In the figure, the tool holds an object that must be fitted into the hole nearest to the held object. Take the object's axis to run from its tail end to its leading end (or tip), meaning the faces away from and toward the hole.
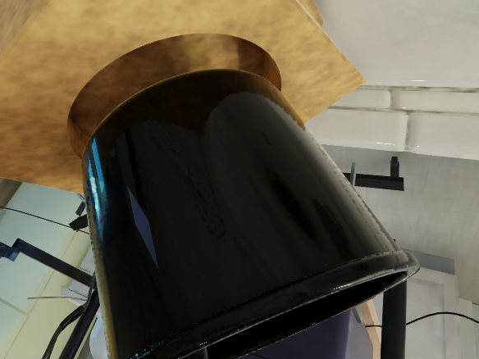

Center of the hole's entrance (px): (178, 120)
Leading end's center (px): (183, 139)
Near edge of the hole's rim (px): (152, 42)
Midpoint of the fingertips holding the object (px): (162, 303)
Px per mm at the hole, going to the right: 2.8
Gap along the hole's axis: 8 mm
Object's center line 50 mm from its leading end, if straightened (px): (234, 294)
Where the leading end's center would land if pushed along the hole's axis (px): (177, 121)
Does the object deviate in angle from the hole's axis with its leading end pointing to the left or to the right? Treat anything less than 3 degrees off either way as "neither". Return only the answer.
Left
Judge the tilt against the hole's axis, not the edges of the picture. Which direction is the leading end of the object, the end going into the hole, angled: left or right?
left
